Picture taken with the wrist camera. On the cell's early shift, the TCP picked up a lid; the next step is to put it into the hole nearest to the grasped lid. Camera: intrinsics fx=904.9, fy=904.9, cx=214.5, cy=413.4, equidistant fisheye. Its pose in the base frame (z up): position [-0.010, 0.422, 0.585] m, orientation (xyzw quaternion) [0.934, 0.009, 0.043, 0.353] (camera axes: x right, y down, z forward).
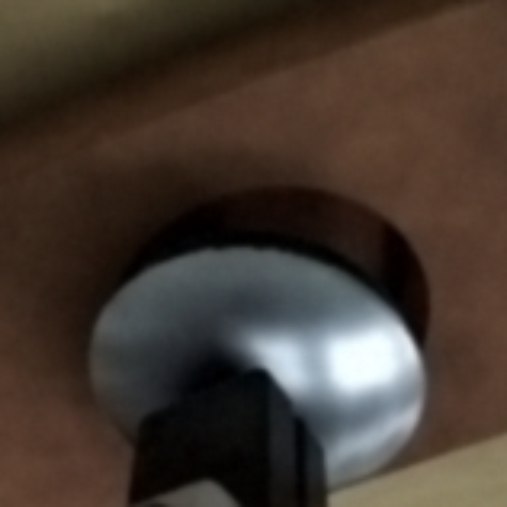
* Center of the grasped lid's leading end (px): [261, 351]
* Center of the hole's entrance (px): [273, 330]
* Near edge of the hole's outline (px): [245, 189]
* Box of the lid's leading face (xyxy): [116, 228, 409, 451]
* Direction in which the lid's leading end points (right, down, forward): [0.15, -0.71, 0.69]
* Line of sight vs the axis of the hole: 37°
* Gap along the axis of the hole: 6.0 mm
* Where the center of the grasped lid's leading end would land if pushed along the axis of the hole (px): [256, 329]
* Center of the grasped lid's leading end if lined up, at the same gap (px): [277, 353]

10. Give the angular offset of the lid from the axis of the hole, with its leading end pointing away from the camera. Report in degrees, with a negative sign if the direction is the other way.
-2

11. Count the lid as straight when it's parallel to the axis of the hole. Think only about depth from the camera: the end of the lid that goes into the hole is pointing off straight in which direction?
Toward the camera

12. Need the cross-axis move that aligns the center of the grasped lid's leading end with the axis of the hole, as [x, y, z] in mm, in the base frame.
[2.7, -0.3, 0.0]

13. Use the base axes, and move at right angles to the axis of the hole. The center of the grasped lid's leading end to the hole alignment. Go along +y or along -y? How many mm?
0.3 mm -y

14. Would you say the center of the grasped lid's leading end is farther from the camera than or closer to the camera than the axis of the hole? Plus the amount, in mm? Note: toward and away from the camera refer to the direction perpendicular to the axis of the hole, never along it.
1.0 mm closer

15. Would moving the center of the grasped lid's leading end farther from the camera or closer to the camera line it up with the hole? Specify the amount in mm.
1.0 mm farther

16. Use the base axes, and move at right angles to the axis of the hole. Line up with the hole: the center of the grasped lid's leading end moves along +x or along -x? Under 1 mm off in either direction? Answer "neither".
+x

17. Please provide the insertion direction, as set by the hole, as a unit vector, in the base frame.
[0.00, 0.00, -1.00]

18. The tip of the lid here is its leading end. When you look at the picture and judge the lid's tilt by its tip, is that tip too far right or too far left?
The tip is too far right.

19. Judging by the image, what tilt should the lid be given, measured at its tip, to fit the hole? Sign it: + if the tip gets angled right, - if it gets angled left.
-14°
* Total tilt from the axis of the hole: 14°
